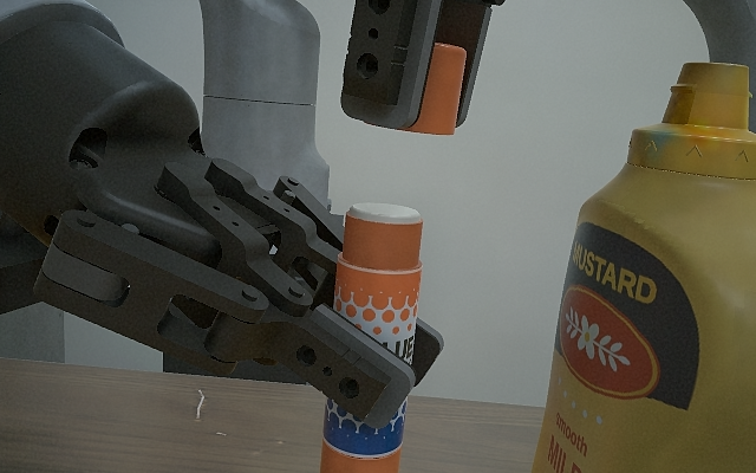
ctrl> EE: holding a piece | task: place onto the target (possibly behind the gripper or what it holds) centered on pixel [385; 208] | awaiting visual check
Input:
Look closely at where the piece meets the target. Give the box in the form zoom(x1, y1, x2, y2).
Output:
zoom(300, 90, 510, 300)
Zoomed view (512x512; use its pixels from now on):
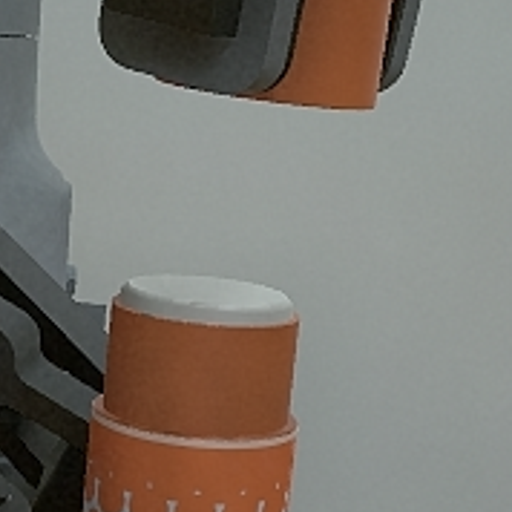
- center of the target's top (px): (207, 288)
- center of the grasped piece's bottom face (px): (264, 92)
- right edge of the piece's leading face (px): (374, 108)
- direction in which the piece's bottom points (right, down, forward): [-0.13, 0.96, 0.24]
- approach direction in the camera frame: [-0.09, 0.97, 0.21]
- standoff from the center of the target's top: 26 mm
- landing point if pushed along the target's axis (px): (243, 301)
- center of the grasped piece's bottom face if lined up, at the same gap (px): (225, 86)

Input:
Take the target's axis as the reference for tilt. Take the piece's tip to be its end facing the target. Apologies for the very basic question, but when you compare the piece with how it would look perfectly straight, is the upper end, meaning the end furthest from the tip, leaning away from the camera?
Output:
No

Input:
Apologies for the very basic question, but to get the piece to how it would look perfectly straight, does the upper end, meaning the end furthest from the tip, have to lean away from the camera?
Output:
Yes

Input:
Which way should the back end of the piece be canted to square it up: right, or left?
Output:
It should be canted left.

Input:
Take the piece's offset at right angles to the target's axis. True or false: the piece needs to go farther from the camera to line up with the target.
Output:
True

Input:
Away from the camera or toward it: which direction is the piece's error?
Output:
Toward the camera.

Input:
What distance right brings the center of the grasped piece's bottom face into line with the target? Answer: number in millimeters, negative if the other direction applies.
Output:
-5

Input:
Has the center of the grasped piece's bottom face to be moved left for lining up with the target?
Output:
yes
